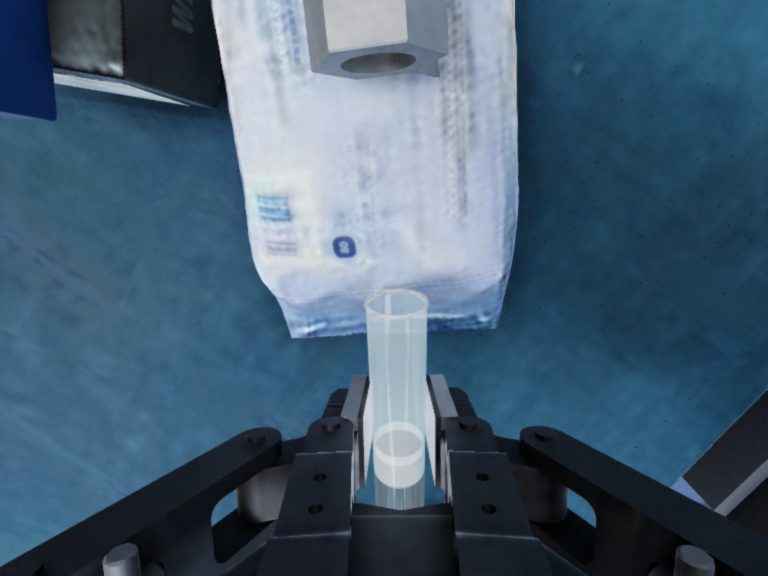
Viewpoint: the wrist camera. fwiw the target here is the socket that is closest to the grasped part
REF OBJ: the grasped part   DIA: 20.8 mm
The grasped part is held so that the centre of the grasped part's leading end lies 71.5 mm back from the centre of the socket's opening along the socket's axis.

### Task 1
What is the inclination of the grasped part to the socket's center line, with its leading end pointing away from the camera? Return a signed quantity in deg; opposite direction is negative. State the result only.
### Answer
-8.0
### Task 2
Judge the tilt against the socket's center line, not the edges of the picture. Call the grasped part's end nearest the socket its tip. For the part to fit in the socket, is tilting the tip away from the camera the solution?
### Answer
Yes
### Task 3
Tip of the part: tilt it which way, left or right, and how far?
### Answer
3.3° to the left
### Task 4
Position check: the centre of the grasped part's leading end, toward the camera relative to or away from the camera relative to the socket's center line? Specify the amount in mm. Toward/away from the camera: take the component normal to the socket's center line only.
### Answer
Toward, 9.1 mm
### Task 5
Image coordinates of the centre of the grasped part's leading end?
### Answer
(396, 300)
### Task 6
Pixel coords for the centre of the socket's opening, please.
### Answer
(378, 63)
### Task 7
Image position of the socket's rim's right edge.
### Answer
(416, 60)
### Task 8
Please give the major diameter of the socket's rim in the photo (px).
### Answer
76 px
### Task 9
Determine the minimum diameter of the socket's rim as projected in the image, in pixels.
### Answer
19 px
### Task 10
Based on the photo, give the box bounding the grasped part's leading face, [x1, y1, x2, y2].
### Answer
[364, 288, 428, 315]
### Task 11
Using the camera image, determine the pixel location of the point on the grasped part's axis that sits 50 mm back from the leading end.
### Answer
(398, 422)
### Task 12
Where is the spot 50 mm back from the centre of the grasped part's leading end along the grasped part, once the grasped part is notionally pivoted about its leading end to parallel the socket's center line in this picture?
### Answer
(407, 434)
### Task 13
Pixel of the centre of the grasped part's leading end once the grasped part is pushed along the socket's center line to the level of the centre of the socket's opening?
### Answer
(376, 55)
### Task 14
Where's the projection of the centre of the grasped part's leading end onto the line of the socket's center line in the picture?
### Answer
(396, 292)
